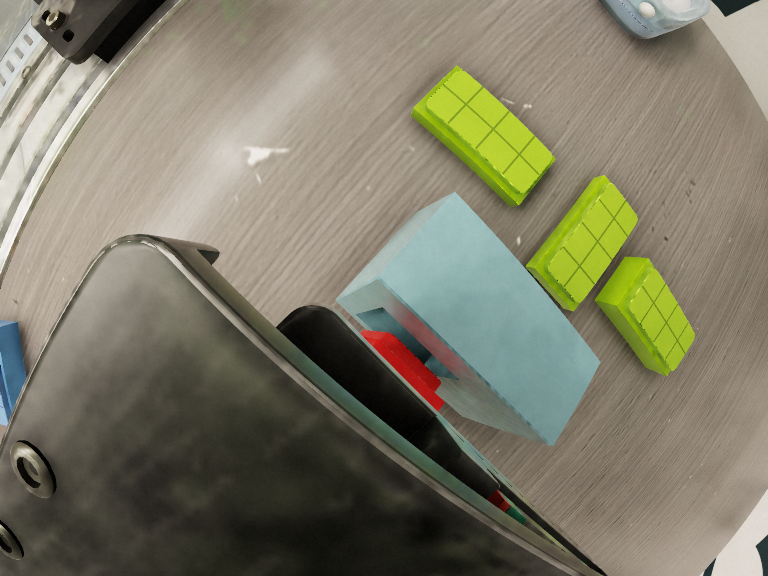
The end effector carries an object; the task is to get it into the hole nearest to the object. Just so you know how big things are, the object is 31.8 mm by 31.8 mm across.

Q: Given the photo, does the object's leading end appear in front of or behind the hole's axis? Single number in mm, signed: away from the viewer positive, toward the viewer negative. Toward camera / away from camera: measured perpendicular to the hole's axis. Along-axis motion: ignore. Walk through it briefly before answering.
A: Leading end at [401, 355], hole at [403, 344]
Gap along the axis ≈ 2.9 mm
Pushed straight in, it lands at [406, 349]
Its miss has a component of 1.3 px away from the viewer
Scale that way ≈ 0.63 px/mm
Offset = 1.3 / 0.63 = 2.1 mm
Final answer: 2.1

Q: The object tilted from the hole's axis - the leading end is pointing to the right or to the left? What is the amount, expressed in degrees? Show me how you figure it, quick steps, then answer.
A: Leading end at [401, 355]
10 mm back along its center line: [383, 377]
If it were straight, that would be at [382, 377]
The difference has a component of 0.3 px to the right
At about 2.92 px/mm, that's 0.3 / 2.92 = 0.1 mm
Its rear end leans asin(0.1 / 10) = 1° that way, so its leading end points to the left
Final answer: Left, 1°

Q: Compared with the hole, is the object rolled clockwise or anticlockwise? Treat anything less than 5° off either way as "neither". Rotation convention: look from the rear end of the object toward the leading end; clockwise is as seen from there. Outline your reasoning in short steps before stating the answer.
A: Across its leading end, its midline runs from [375, 329] to [425, 378]
Matched to the hole, that would run from [373, 329] to [427, 379]
So it's rolled about 7° clockwise
Final answer: Clockwise

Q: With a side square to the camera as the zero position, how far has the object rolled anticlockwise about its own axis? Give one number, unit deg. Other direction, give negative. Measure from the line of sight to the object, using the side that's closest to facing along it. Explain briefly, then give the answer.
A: Across its leading end, its midline runs from [375, 329] to [425, 378]
Square to the camera, that would run from [371, 331] to [431, 378]
So it's rolled about 24° clockwise
Final answer: -24

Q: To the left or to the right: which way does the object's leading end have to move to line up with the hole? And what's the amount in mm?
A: Left, 1.8 mm

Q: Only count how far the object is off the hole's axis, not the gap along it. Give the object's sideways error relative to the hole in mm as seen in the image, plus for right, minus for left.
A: +1.8 mm

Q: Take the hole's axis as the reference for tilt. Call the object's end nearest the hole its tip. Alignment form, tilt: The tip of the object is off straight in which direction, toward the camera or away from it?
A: The tip is off straight by 2° away from the camera.
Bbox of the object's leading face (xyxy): [361, 328, 445, 384]
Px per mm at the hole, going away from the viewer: 0.6
